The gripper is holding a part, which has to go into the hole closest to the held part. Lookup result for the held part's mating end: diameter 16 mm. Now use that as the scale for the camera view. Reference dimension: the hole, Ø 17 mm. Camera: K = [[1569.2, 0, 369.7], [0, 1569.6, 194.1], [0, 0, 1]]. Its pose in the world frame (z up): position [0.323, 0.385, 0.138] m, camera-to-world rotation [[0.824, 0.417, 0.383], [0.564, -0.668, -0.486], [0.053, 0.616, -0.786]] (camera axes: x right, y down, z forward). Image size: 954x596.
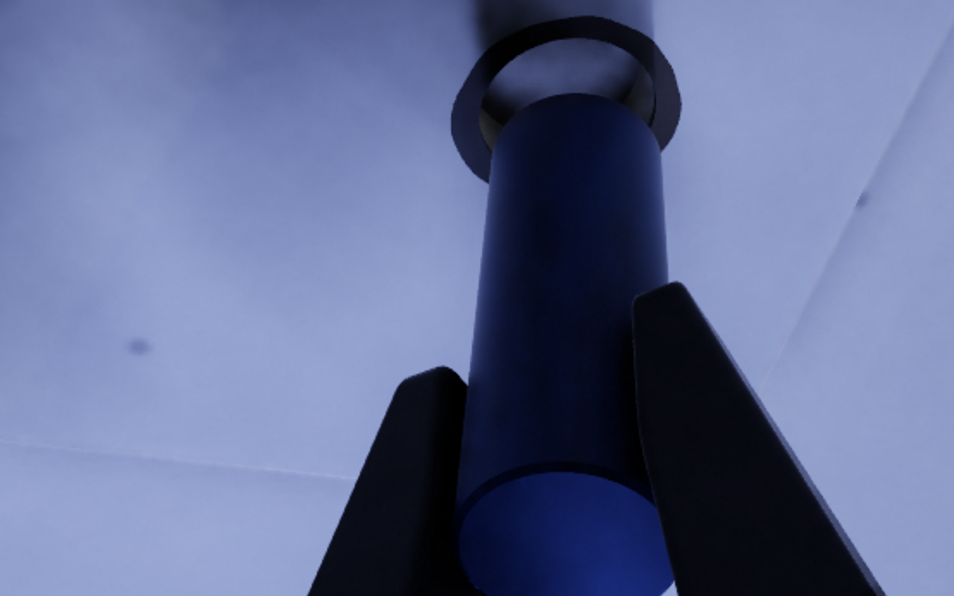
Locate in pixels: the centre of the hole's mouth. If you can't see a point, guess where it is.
(567, 113)
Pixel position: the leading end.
(576, 163)
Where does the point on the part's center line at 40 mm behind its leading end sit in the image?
(565, 456)
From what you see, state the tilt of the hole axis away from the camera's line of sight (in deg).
36.5°
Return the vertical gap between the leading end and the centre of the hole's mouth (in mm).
5 mm
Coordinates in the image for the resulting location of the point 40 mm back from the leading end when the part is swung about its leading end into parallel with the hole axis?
(659, 484)
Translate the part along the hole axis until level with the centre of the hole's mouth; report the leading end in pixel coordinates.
(568, 132)
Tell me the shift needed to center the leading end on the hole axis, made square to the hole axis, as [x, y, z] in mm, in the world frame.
[-1.5, 1.8, 0.0]
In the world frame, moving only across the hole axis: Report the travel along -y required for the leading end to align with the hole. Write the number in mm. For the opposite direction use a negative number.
-2
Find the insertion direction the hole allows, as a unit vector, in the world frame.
[0.00, 0.00, -1.00]
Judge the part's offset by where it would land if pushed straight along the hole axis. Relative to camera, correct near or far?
Near
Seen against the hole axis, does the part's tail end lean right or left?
Left
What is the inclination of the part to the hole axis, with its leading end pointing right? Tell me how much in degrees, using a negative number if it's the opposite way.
+8.9
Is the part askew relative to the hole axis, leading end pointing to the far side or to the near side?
Far side
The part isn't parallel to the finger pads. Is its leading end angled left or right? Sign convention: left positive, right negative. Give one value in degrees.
-0.5
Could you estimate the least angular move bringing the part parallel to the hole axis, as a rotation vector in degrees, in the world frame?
[-3, 11, 0]
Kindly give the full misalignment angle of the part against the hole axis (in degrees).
11.0°
